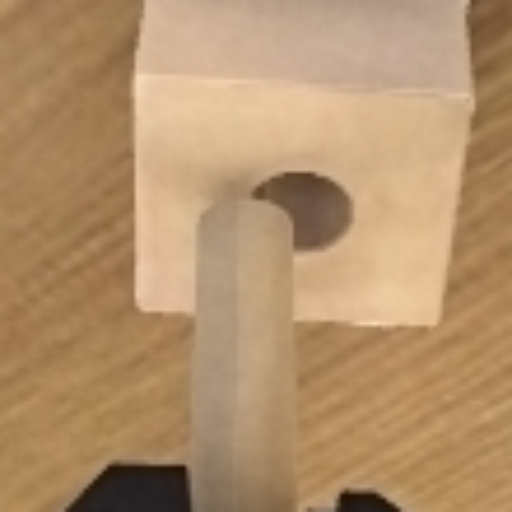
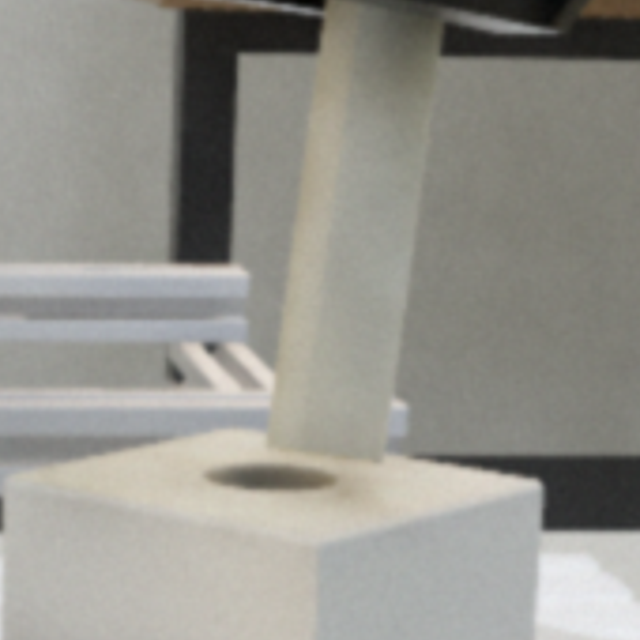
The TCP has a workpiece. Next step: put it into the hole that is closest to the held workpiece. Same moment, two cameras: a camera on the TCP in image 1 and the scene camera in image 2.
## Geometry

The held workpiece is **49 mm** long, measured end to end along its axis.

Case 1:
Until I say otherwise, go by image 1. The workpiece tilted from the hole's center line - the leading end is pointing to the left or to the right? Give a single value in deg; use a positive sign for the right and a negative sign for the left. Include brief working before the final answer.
Leading end at [244, 226]
20 mm back along its center line: [243, 421]
If it were straight, that would be at [234, 390]
The difference has a component of 9.4 px to the right
At about 12.03 px/mm, that's 9.4 / 12.03 = 0.8 mm
Its rear end leans asin(0.8 / 20) = 2° that way, so its leading end points to the left
=> -2
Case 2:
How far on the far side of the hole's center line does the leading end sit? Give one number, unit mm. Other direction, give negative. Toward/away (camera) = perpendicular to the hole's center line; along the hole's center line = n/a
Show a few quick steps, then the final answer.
Image 1: leading end at [244, 226], hole at [299, 214]
Image 2: leading end at [323, 455], hole at [271, 476]
Let g be the gap along the axis, d the offset away from image 1's camera, and s the offset to the right in image 1
s ≈ -4.9 mm
In image 1 it looks 1.2 mm out along the axis: 0.67 g + 0.74 d + 0.02 s = 1.2
In image 2 it looks 1.7 mm out along the axis: 0.98 g + 0.16 d + 0.12 s = 1.7
Solving: g = 2.4 mm, d = -0.4 mm
=> -0.4
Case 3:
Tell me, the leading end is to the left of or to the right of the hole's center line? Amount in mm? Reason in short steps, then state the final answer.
Leading end at [244, 226], hole at [299, 214]
Gap along the axis ≈ 2.4 mm
Pushed straight in, it lands at [245, 208]
Its miss has a component of 53.5 px to the left
Scale that way ≈ 10.82 px/mm
Offset = 53.5 / 10.82 = 4.9 mm
=> Left, 4.9 mm
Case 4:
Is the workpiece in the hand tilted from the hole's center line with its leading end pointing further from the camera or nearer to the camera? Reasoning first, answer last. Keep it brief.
If it were straight, the workpiece would be seen about 42° from end-on
It's seen about 55° from end-on
Its rear end leans 55 - 42 = 13° further from the camera, so its leading end points nearer to the camera
=> Nearer
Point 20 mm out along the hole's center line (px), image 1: [295, 374]
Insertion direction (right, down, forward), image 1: [0.03, -0.71, 0.71]
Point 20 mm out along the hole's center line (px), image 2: [281, 209]
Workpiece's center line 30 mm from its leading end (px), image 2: [379, 49]
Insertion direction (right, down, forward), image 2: [-0.02, 0.97, 0.23]
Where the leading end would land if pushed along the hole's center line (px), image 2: [322, 486]
